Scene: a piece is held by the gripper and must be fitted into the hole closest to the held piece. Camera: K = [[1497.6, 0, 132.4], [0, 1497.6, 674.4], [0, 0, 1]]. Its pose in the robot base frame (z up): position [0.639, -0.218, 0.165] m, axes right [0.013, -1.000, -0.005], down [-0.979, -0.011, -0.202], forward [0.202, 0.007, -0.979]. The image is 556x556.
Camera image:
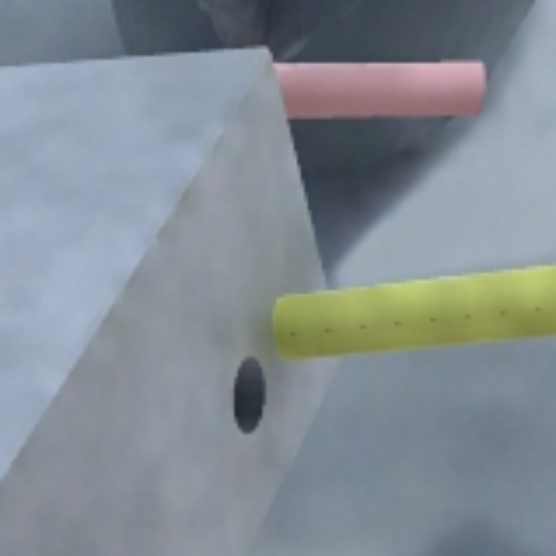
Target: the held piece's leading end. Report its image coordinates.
[284, 328]
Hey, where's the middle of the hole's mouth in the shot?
[249, 395]
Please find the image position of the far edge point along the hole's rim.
[265, 395]
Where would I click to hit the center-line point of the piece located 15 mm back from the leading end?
[440, 312]
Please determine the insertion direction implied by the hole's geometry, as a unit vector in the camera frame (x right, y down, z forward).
[-0.88, -0.12, 0.47]
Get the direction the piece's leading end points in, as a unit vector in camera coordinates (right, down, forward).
[-0.89, -0.01, 0.46]
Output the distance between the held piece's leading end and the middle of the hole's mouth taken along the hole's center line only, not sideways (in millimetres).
1.9
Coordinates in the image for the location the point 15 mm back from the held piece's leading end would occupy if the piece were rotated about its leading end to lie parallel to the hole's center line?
[438, 331]
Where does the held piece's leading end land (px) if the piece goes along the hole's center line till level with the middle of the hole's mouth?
[265, 328]
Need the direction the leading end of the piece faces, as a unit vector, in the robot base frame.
[0.09, 0.89, -0.45]
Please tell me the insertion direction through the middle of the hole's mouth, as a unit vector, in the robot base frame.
[0.21, 0.88, -0.43]
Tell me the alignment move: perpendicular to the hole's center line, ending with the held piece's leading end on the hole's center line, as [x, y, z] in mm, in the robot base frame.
[-6.8, 1.6, -0.1]
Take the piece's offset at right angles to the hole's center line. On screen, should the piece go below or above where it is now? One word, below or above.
below
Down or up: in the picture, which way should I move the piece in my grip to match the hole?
down
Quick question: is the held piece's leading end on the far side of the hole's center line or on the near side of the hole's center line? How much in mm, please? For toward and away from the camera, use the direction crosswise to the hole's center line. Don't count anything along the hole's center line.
3.0 mm to the far side
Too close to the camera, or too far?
Too far.
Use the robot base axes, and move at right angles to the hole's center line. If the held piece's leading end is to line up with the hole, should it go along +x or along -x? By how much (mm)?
6.8 mm -x
